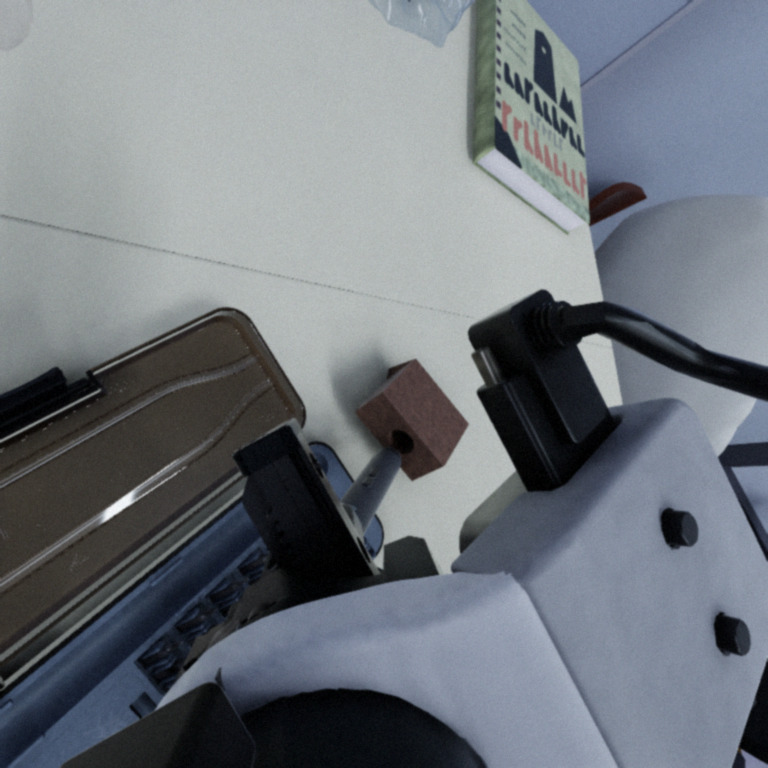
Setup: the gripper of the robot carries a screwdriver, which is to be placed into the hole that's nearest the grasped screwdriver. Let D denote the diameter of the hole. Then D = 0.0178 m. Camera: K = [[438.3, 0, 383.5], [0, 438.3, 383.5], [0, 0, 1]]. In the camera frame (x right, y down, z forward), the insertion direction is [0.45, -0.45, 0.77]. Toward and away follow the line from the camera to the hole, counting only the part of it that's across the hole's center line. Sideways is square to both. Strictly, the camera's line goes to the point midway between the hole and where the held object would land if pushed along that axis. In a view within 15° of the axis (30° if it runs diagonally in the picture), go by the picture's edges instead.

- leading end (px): (395, 447)
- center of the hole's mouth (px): (400, 442)
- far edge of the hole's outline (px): (394, 450)
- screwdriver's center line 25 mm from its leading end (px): (385, 463)
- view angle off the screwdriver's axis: 24 degrees
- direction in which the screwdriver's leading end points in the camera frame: [0.25, -0.21, 0.95]
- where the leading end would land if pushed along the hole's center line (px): (397, 446)
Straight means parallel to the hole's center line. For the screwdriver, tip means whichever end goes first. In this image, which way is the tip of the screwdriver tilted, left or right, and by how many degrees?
Left, 2 degrees
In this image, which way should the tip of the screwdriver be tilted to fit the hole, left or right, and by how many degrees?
Right, 2 degrees
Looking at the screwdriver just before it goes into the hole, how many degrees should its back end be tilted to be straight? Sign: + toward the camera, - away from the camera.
-21°
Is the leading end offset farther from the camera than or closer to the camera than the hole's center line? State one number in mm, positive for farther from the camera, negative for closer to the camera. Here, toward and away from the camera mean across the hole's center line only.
4.5
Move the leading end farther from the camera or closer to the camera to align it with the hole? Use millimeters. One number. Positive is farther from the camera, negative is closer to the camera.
-4.5
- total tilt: 21 degrees
